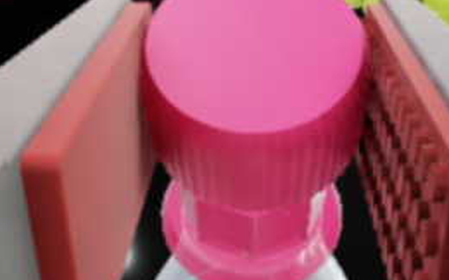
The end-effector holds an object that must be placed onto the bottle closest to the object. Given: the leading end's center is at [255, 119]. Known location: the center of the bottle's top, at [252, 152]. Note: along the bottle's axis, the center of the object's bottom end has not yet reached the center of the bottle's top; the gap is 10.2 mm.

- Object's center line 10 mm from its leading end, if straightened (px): [256, 67]
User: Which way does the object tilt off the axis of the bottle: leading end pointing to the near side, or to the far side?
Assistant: Far side
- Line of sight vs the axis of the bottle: 40 degrees
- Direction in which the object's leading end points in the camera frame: [0.00, 0.41, 0.91]
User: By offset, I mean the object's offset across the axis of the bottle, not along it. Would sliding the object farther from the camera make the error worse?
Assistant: No
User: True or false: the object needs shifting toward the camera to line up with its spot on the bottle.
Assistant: False
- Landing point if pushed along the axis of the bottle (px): [254, 164]
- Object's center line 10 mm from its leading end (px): [254, 74]
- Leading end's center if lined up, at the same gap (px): [253, 107]
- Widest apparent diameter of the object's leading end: 210 px
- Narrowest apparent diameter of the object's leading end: 174 px
